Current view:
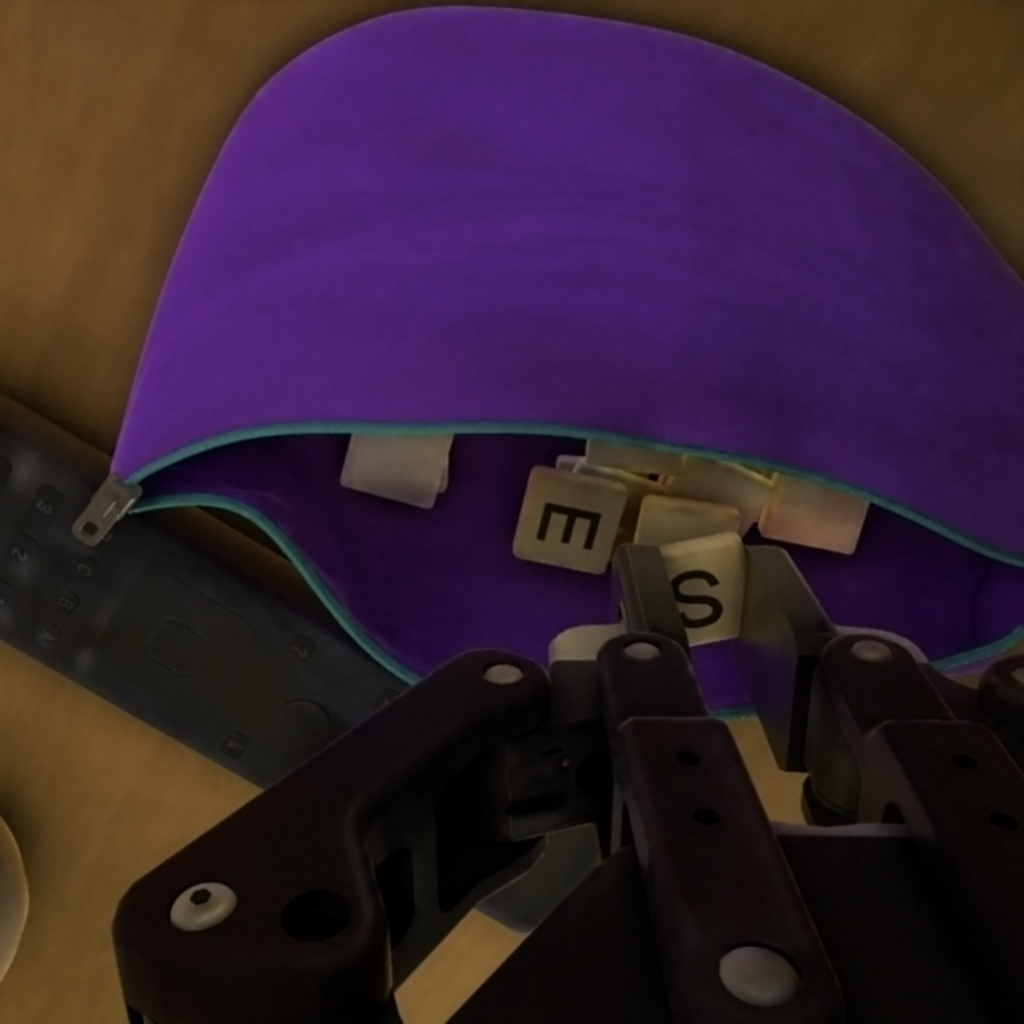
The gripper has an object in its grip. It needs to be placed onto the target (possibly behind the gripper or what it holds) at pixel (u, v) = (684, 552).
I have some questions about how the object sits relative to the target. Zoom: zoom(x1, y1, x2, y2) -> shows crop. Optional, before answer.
zoom(540, 380, 790, 630)
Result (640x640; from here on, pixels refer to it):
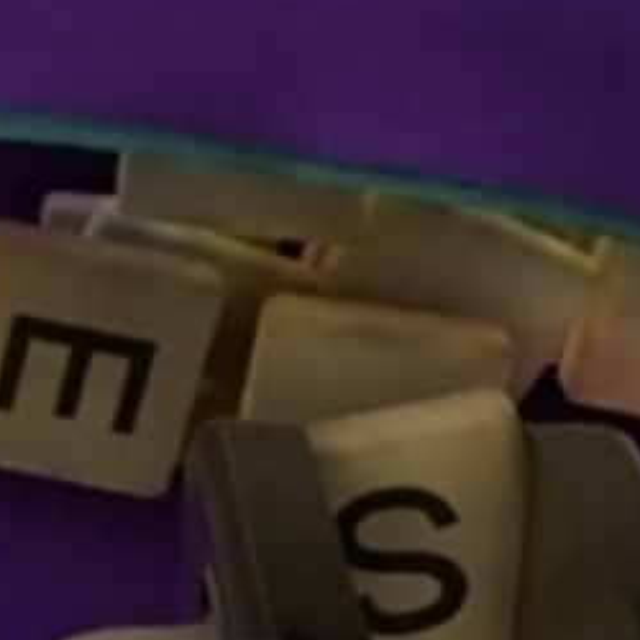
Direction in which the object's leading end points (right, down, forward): [0.01, -0.40, 0.91]
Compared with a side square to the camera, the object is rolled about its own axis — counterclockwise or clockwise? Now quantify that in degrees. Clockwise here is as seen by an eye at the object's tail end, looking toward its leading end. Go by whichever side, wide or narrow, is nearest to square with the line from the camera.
Clockwise, 7°
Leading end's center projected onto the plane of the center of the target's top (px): [354, 407]
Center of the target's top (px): [368, 442]
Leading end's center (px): [389, 529]
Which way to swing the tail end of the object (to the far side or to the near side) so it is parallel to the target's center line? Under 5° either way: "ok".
ok
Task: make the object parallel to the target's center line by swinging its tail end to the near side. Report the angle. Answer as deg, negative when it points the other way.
-1
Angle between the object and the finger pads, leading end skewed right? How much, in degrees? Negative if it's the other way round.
0
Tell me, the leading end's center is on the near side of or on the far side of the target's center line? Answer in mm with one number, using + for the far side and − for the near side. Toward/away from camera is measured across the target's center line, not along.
-3
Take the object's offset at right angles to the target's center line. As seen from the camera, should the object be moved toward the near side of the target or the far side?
far
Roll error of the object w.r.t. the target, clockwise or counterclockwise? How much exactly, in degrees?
Counterclockwise, 21°
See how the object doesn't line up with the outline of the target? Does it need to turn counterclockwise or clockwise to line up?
clockwise
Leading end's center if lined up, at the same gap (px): [404, 567]
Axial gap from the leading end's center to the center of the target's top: 19 mm
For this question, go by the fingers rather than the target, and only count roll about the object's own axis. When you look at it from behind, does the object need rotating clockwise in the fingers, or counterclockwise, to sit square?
clockwise
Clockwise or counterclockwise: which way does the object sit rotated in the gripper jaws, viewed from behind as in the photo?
Counterclockwise
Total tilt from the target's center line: 2°
